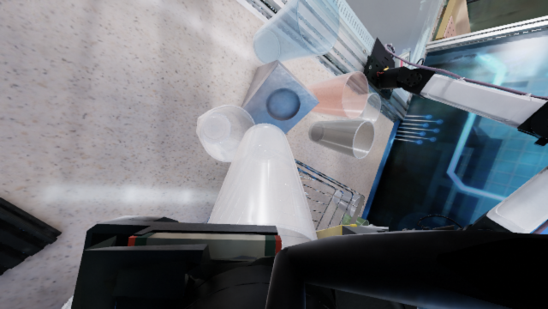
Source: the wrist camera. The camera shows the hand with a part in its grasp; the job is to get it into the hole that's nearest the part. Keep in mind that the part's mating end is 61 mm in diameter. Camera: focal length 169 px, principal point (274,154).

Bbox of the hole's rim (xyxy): [265, 88, 300, 120]

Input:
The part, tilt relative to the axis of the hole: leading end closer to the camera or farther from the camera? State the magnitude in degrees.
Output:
Farther, 3 degrees
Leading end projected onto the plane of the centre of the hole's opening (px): (266,106)
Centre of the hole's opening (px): (282,105)
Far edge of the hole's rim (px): (283,120)

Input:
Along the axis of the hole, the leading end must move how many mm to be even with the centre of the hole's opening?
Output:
Can't tell exactly from this far: roughly 96 to 129 mm. A closer look would help.

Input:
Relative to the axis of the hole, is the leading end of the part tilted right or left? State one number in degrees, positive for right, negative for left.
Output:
0
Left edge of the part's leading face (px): (243,143)
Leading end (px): (265,142)
